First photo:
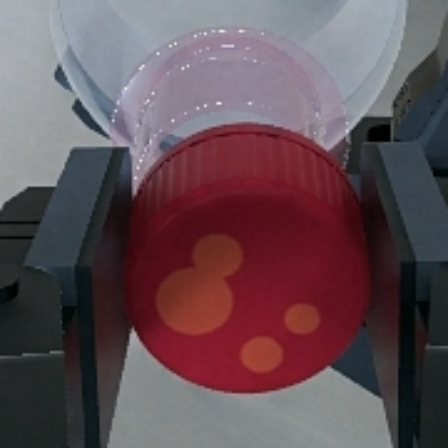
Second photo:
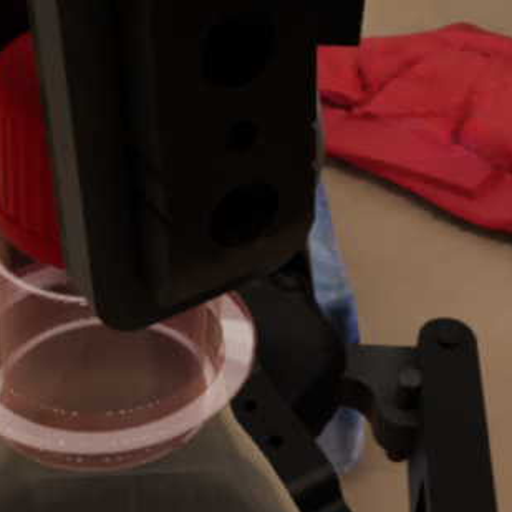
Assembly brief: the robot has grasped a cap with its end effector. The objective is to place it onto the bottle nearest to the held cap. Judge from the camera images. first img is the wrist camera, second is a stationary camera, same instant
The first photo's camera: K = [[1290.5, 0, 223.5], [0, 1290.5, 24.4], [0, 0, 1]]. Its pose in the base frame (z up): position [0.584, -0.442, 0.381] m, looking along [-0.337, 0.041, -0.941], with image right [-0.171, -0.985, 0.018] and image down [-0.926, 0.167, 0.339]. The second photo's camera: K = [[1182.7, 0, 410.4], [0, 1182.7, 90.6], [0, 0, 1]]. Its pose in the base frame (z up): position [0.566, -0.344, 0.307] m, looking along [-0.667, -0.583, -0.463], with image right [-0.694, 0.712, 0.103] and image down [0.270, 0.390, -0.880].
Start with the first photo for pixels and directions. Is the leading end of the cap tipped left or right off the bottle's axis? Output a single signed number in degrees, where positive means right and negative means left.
1
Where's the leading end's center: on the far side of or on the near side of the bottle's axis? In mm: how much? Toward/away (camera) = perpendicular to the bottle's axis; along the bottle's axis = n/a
far side, 4.4 mm
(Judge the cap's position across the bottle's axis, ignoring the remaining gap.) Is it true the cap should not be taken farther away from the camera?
Yes
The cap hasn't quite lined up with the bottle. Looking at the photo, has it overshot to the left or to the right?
It has overshot to the right.
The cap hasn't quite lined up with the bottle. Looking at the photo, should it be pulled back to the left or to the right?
It should be pulled back to the left.
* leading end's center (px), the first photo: x=245, y=227
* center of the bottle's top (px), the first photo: x=230, y=190
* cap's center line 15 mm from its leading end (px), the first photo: x=248, y=291
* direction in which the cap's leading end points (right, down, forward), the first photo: [0.00, -0.34, 0.94]
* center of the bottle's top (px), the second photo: x=105, y=229
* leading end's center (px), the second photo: x=135, y=195
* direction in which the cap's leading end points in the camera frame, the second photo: [-0.12, 0.87, 0.47]
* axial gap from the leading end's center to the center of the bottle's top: 1.9 mm
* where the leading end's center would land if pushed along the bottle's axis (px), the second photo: x=135, y=209
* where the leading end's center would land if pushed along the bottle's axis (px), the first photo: x=245, y=220
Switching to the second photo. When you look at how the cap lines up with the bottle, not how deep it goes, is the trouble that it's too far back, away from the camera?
Yes
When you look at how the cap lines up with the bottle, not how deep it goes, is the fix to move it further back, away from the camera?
No
